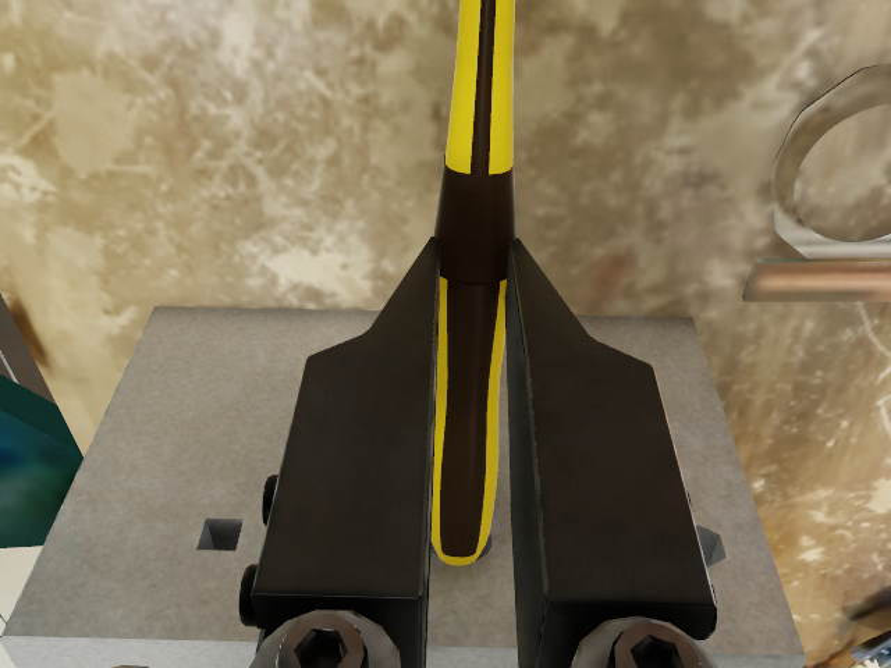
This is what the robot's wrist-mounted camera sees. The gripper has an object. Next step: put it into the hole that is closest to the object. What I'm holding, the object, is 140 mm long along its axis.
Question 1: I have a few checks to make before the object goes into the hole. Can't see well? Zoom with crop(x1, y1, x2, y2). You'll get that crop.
crop(350, 378, 640, 668)
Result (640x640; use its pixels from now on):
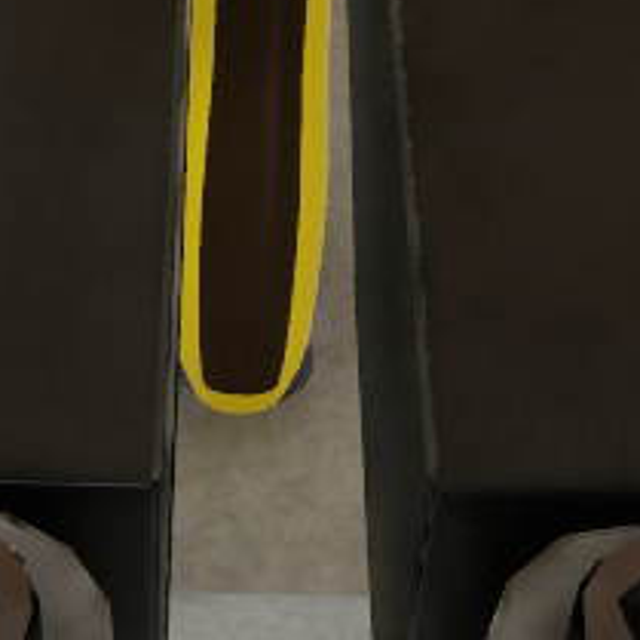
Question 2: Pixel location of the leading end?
(238, 400)
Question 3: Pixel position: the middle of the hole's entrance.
(242, 356)
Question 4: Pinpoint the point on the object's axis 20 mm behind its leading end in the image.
(246, 239)
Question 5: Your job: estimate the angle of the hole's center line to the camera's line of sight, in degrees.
36.4
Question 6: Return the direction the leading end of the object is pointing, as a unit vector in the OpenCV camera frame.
[-0.02, 0.78, 0.62]
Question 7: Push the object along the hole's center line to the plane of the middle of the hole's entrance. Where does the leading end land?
(238, 407)
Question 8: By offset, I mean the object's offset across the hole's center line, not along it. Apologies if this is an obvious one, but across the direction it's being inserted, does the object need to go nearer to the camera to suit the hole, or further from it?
further
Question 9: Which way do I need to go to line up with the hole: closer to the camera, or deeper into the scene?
Deeper into the scene.
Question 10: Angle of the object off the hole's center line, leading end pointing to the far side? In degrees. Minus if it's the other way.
-1.2
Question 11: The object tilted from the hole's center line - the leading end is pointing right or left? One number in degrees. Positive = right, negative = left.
-0.6
